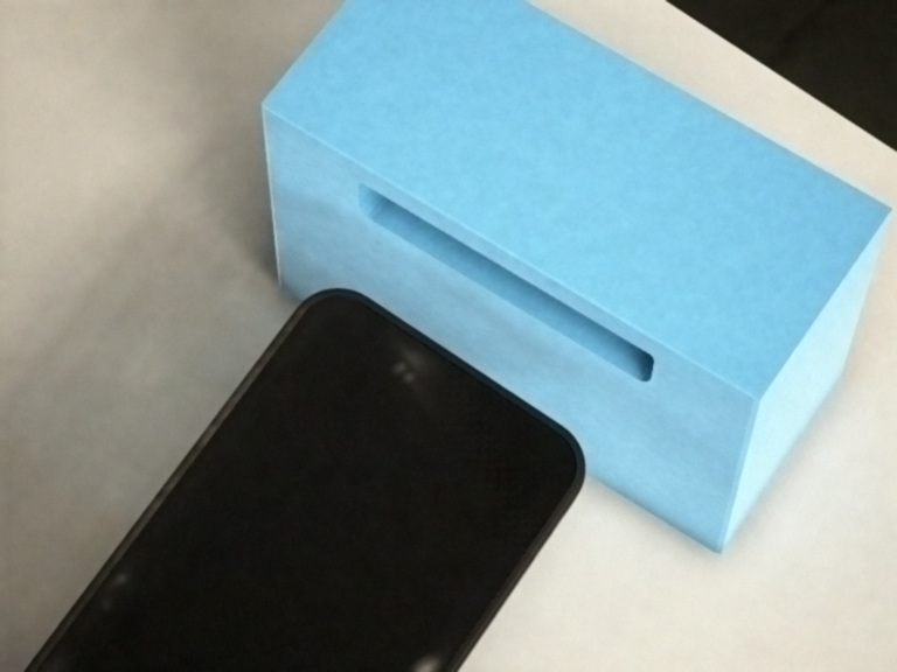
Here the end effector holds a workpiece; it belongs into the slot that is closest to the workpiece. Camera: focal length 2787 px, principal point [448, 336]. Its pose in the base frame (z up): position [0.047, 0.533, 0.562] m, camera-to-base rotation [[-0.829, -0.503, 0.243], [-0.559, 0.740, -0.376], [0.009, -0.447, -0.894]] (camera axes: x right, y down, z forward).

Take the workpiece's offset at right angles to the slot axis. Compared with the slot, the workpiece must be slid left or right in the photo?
Left
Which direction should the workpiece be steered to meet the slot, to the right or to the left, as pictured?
It should be steered to the left.
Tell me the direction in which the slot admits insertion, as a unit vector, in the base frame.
[0.00, -1.00, 0.00]
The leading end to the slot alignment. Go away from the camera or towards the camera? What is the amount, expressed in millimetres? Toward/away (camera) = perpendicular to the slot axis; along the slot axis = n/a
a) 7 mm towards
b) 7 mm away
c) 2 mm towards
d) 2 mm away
a
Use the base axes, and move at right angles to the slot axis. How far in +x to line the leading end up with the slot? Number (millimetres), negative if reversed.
2
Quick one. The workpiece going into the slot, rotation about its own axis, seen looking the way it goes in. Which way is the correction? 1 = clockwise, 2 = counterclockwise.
2
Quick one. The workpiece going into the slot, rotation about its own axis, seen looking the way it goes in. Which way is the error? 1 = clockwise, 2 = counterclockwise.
1
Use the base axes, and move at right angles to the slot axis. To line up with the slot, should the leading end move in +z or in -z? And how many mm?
8 mm +z
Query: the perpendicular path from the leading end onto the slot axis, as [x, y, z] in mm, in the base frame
[1.7, 0.0, 7.8]
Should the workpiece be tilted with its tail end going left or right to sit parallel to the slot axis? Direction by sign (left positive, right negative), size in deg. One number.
1
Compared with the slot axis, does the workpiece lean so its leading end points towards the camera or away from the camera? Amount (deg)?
1° towards
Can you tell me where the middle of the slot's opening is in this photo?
[503, 283]
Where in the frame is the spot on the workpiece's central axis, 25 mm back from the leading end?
[393, 463]
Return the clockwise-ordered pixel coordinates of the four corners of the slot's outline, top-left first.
[357, 180], [654, 357], [649, 386], [359, 212]
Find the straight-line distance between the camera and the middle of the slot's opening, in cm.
56.1 cm
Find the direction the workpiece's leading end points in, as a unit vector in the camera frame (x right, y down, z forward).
[0.55, -0.76, 0.36]
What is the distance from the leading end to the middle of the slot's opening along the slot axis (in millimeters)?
17
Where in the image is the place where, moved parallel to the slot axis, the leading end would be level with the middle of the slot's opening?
[509, 305]
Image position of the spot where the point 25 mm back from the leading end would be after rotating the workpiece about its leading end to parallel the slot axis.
[392, 460]
